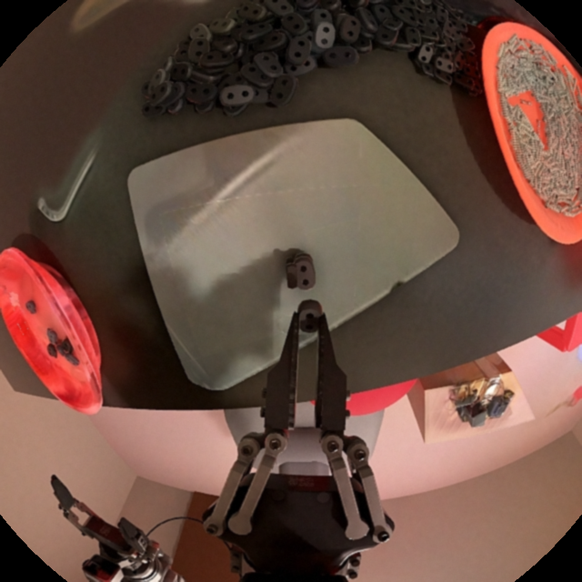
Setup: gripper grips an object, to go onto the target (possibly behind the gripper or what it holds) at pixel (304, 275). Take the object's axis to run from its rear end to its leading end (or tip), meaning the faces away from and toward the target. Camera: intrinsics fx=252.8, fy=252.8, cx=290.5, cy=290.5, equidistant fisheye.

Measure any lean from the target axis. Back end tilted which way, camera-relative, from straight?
Away from the camera.
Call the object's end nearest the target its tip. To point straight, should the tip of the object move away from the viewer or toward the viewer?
away
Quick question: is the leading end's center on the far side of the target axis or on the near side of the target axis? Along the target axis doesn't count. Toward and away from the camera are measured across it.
Far side
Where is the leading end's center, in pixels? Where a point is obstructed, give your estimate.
[309, 311]
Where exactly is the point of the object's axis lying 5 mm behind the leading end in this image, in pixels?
[309, 318]
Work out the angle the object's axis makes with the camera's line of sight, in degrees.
47 degrees
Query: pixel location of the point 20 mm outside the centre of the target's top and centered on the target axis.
[304, 287]
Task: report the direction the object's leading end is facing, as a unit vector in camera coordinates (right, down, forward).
[0.07, -0.67, 0.74]
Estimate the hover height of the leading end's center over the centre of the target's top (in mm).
25.2 mm
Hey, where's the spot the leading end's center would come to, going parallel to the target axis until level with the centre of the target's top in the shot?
[309, 293]
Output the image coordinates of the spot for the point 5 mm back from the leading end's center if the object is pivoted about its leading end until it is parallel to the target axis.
[309, 316]
